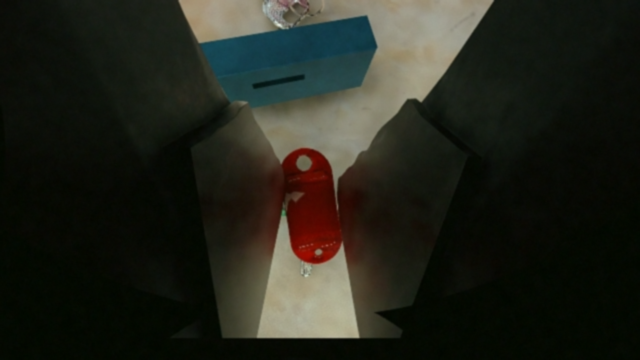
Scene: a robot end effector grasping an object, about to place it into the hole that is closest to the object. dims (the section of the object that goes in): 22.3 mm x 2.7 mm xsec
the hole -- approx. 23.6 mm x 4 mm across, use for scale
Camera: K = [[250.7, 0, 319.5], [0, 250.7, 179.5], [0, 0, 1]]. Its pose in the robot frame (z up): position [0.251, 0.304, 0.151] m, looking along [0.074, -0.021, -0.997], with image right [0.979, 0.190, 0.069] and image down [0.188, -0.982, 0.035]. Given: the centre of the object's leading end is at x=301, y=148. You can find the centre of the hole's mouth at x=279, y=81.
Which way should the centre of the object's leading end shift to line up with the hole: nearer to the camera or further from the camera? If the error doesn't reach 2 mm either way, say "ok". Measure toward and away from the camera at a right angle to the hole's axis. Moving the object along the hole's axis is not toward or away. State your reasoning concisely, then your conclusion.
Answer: Leading end at x=301, y=148, hole at x=279, y=81
Gap along the axis ≈ 32.8 mm
Pushed straight in, it lands at x=284, y=79
Its miss has a component of 1.4 px nearer to the camera
Scale that way ≈ 1.32 px/mm
Offset = 1.4 / 1.32 = 1.1 mm
Answer: ok
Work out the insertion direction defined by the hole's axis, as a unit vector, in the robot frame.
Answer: [-0.41, 0.89, -0.22]
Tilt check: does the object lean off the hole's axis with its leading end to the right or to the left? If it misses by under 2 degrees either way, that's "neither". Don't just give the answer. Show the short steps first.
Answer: Leading end at x=301, y=148
30 mm back along its center line: x=312, y=218
If it were straight, that would be at x=319, y=218
The difference has a component of 6.3 px to the left
At about 2.44 px/mm, that's 6.3 / 2.44 = 2.6 mm
Its rear end leans asin(2.6 / 30) = 5° that way, so its leading end points to the right
Answer: right
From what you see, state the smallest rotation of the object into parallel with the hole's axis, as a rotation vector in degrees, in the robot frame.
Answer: [-10, -4, 5]
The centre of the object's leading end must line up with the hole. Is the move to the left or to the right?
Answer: left
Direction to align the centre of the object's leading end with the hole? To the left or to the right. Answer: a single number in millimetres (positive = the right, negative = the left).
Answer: -2.4
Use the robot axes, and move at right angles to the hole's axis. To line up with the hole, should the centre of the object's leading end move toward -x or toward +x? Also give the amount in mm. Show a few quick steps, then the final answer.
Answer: Move to the right ≈ -2.4 mm, along [0.91, 0.42, 0.01]
Move further from the camera ≈ 1.1 mm, along [0.10, -0.19, -0.98]
x: -2.4 × 0.91 + 1.1 × 0.1 = -2.1 mm
Answer: -x, 2.1 mm
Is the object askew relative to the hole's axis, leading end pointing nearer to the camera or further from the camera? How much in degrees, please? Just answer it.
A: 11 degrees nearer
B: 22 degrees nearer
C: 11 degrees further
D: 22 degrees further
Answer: A
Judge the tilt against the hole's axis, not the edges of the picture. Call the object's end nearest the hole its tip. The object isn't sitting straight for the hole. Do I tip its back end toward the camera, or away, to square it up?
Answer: Toward
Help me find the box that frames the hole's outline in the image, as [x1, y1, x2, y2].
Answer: [251, 74, 304, 89]
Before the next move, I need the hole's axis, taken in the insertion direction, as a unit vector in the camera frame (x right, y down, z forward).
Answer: [-0.25, -0.95, 0.17]
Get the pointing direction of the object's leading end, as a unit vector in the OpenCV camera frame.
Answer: [-0.16, -0.99, -0.02]
